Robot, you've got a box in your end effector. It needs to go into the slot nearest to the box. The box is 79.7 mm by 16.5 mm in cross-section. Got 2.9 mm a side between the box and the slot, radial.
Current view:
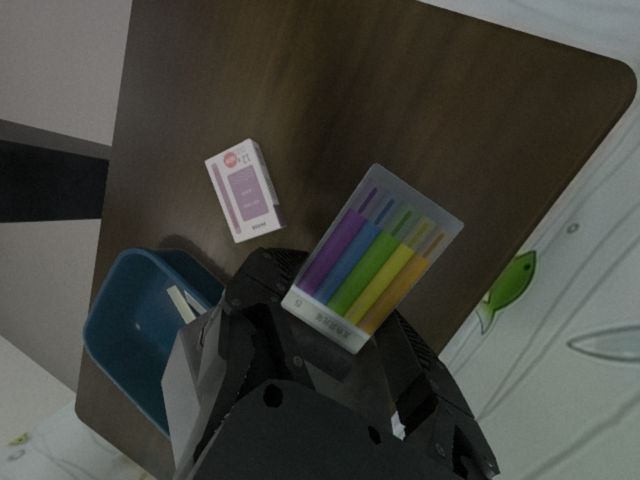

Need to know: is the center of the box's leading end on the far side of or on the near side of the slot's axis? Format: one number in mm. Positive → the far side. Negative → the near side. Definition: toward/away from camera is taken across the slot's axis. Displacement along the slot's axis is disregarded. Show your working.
Leading end at (317, 325), slot at (303, 345)
Gap along the axis ≈ 5.5 mm
Pushed straight in, it lands at (314, 330)
Its miss has a component of 18.9 px to the far side
Scale that way ≈ 0.84 px/mm
Offset = 18.9 / 0.84 = 22.5 mm
Final answer: +22.5

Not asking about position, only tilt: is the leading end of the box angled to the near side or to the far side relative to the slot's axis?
Near side

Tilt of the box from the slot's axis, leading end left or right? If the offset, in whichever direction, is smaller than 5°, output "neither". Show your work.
Leading end at (317, 325)
50 mm back along its center line: (350, 281)
If it were straight, that would be at (343, 279)
The difference has a component of 7.2 px right
At about 1.24 px/mm, that's 7.2 / 1.24 = 5.8 mm
Its tail end leans asin(5.8 / 50) = 7° that way, so its leading end points left
Final answer: Left

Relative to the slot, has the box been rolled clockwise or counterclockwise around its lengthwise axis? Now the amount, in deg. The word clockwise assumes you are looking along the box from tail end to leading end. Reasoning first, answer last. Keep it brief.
Across its leading end, its midline runs from (280, 300) to (353, 349)
Matched to the slot, that would run from (281, 298) to (354, 353)
So it's rolled about 7° counterclockwise
Final answer: Counterclockwise, 7°
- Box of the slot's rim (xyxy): [249, 309, 352, 389]
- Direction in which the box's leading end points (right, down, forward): [-0.55, 0.81, 0.19]
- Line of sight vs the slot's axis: 48°
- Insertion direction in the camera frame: [-0.44, 0.87, 0.24]
